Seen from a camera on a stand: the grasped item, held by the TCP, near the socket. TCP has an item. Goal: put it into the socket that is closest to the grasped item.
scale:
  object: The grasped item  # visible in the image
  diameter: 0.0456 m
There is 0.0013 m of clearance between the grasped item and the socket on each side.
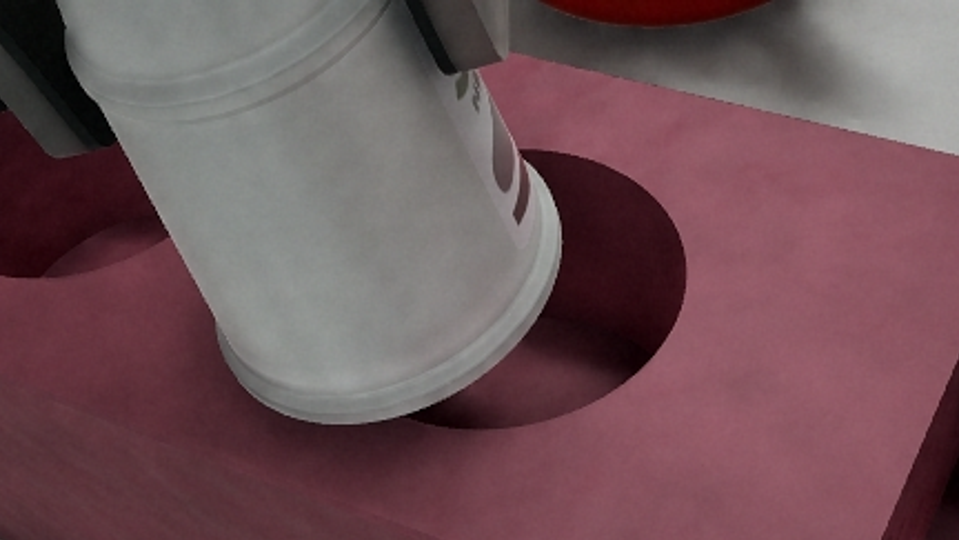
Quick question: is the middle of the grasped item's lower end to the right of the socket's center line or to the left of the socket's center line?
left

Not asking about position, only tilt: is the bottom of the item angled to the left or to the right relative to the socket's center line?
right

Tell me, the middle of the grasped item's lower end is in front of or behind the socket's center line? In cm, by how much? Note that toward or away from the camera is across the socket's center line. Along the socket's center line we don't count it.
0.0 cm

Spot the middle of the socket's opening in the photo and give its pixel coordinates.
x=497, y=279

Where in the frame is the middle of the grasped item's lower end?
x=388, y=278

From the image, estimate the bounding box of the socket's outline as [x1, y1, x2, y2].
[314, 149, 685, 429]

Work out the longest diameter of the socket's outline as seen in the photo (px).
375

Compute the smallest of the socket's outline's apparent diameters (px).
275

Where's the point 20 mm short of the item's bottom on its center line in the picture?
x=329, y=168

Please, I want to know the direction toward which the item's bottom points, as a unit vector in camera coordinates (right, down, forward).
[0.31, 0.58, 0.75]

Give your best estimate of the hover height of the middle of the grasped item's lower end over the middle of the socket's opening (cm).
0.5

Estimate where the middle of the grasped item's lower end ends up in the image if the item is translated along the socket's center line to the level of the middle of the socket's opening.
x=395, y=303
